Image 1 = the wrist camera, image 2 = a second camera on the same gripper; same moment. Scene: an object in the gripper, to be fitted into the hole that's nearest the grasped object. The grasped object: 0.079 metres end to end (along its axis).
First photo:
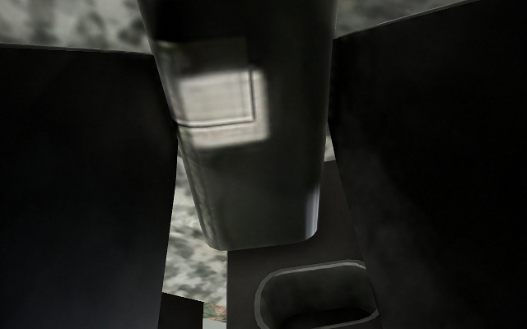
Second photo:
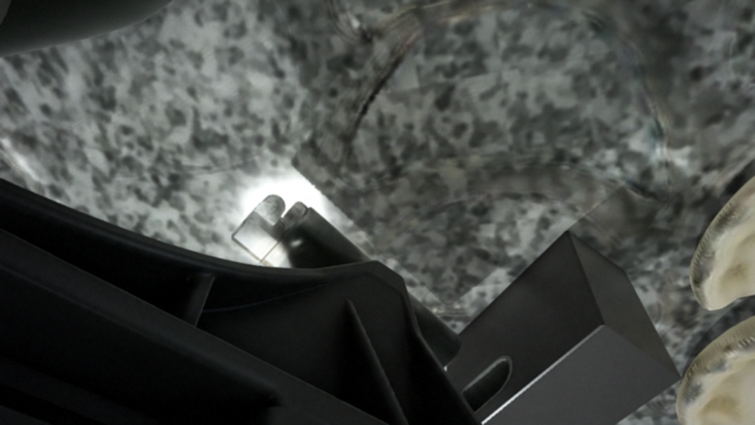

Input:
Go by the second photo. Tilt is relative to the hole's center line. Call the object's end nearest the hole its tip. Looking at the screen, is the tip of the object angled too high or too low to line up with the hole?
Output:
Too low

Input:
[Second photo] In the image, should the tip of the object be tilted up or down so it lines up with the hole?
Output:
up

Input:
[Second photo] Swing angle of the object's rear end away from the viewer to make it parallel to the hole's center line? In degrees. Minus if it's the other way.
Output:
5

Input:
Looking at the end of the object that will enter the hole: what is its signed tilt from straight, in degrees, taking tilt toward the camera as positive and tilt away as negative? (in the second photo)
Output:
-5°

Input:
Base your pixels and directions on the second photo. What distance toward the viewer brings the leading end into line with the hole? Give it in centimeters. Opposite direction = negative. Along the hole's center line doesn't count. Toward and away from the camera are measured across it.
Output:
1.51

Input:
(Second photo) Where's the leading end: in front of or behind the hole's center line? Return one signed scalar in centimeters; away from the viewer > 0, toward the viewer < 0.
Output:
1.51
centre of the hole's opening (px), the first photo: (319, 295)
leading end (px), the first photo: (261, 226)
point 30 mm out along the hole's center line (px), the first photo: (300, 201)
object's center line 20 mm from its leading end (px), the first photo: (254, 157)
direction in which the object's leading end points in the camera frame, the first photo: [0.06, 0.72, 0.70]
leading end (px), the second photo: (438, 362)
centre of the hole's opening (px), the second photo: (482, 388)
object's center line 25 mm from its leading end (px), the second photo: (383, 317)
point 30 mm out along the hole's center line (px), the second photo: (403, 337)
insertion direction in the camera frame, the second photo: [0.82, 0.56, 0.12]
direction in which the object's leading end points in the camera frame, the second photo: [0.74, 0.65, 0.19]
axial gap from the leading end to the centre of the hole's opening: 1.07 cm
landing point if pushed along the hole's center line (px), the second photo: (463, 378)
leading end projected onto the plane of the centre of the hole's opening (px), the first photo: (270, 254)

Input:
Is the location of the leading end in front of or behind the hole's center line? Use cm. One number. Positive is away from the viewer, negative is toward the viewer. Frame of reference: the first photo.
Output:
1.28

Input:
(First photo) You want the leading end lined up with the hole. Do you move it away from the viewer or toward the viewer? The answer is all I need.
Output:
toward

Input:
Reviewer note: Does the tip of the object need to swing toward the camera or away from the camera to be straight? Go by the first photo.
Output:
The tip needs to swing 2° toward the camera.
